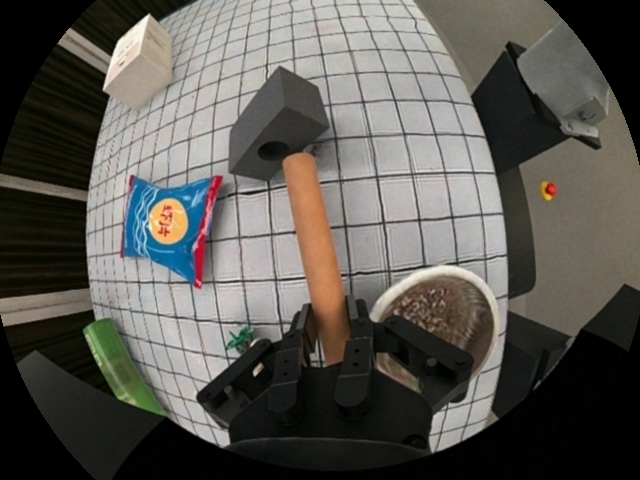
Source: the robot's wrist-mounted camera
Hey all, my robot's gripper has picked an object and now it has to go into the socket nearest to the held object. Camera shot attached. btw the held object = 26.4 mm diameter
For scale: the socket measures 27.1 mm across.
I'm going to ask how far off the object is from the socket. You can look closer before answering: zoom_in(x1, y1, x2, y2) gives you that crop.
zoom_in(230, 130, 380, 280)
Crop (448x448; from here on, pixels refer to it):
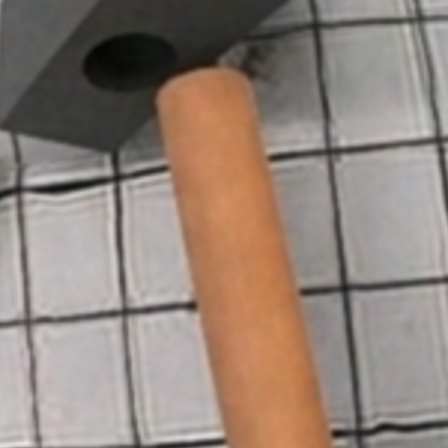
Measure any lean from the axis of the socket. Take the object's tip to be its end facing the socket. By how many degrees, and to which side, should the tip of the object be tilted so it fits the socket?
3° to the right
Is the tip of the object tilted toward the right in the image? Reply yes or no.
no
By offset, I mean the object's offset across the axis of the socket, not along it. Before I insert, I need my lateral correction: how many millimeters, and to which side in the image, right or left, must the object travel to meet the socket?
19 mm, left
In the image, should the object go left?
Yes
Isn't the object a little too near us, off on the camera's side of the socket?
No
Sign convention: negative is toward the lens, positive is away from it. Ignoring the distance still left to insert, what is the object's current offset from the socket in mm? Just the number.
4
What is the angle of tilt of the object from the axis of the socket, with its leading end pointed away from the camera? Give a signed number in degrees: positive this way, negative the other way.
-8
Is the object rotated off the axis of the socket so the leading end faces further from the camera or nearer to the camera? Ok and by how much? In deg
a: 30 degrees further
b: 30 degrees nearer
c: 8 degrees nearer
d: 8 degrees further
c
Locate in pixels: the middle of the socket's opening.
(130, 64)
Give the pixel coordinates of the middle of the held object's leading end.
(202, 90)
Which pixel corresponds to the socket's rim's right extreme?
(178, 57)
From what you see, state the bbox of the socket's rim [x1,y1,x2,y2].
[82, 33, 178, 92]
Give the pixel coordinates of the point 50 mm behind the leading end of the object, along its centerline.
(239, 260)
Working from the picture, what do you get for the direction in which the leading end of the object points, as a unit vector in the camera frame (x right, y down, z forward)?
[-0.22, -0.97, 0.10]
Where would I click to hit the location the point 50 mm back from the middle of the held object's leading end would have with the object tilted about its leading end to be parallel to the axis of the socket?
(230, 253)
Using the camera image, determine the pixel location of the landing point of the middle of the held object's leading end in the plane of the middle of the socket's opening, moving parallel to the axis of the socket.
(198, 62)
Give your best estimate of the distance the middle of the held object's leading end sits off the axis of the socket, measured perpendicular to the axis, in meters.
0.019 m
